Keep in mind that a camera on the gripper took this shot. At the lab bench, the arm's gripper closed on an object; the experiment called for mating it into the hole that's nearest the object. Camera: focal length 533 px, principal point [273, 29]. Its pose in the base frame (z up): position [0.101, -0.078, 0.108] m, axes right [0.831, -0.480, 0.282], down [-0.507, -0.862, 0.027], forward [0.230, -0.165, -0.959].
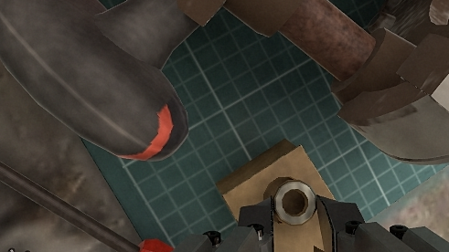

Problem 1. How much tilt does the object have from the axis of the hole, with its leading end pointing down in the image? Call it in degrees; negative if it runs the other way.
2
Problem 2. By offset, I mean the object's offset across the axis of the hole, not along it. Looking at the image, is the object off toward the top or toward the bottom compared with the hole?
It's off toward the bottom of the image.
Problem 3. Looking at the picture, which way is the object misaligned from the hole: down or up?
Down
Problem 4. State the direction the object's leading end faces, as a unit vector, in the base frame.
[0.05, -0.42, -0.91]
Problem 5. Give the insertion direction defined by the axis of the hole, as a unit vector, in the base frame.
[0.00, -0.36, -0.93]
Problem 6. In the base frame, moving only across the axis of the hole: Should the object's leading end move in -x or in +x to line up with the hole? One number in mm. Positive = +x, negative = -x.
-2.0
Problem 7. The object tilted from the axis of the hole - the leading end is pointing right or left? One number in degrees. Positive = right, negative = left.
5
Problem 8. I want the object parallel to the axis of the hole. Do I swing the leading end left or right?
left
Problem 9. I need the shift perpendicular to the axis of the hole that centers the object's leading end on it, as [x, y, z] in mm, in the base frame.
[-2.0, 2.3, -0.9]
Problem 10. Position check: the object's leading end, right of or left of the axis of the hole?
right
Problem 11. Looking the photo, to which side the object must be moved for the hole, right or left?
Left
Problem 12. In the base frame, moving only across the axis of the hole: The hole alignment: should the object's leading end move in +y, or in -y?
+y
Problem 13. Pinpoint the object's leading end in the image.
[293, 202]
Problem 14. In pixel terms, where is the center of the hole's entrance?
[285, 200]
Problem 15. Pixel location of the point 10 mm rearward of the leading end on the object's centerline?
[294, 202]
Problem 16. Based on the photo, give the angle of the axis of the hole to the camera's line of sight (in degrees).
7°
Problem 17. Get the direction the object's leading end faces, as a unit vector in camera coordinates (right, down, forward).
[-0.01, 0.31, 0.95]
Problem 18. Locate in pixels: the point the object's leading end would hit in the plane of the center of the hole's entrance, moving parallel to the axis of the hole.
[292, 202]
